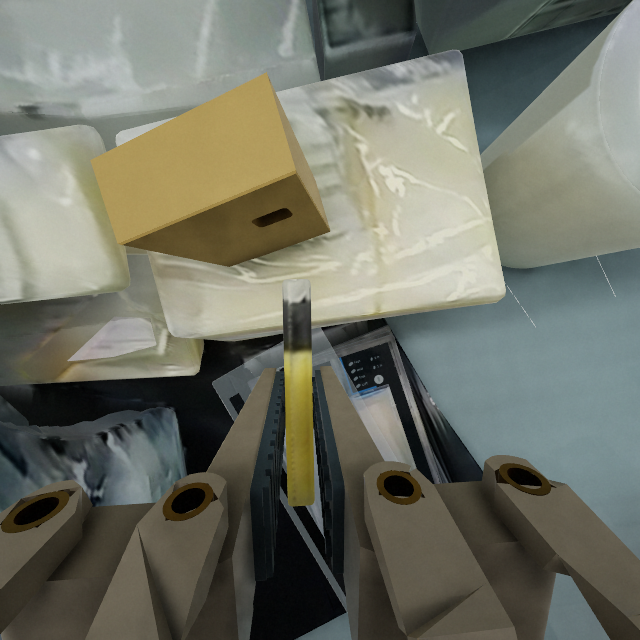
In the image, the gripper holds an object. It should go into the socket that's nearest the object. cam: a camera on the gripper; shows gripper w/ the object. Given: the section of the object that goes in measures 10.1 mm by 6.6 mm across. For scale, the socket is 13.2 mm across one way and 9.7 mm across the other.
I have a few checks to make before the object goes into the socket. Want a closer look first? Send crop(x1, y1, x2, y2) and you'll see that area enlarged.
crop(170, 130, 410, 370)
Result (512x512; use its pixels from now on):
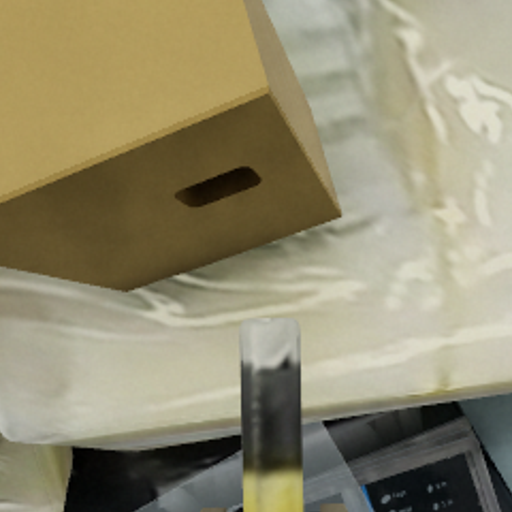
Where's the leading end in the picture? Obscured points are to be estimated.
(269, 318)
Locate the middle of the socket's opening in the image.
(218, 188)
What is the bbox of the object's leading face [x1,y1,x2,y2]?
[238, 317, 300, 320]
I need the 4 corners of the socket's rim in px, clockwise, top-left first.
(169, 194), (247, 163), (265, 182), (193, 209)
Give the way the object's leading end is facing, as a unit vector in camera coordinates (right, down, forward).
[-0.02, -1.00, -0.07]
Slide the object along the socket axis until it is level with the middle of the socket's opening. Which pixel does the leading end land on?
(231, 191)
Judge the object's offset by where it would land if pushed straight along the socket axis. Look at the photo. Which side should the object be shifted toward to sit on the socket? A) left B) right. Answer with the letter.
A
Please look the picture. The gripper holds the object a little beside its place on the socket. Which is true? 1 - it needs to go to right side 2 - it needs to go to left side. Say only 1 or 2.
2
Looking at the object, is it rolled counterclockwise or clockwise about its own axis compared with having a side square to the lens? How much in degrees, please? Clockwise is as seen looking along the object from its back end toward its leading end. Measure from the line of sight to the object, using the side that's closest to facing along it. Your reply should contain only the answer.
Counterclockwise, 1.2°
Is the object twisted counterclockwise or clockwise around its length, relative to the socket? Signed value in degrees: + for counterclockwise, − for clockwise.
-13.6
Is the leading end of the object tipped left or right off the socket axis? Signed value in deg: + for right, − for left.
15.7
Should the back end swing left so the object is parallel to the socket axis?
No
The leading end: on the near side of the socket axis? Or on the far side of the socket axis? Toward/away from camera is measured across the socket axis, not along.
Far side
